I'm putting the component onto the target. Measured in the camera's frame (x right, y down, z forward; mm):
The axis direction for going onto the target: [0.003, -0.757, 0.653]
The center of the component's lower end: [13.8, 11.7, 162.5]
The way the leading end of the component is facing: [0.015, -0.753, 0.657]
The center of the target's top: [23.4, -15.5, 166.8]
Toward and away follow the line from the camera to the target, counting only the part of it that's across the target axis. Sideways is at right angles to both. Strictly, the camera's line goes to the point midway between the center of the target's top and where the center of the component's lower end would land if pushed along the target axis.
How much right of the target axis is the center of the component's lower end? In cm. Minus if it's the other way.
-1.15

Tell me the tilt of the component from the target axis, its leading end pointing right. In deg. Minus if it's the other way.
1

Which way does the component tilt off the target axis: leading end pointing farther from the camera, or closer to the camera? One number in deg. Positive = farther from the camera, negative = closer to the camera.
0

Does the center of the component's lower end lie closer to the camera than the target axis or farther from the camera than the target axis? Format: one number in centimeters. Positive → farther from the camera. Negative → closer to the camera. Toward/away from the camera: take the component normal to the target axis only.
1.29
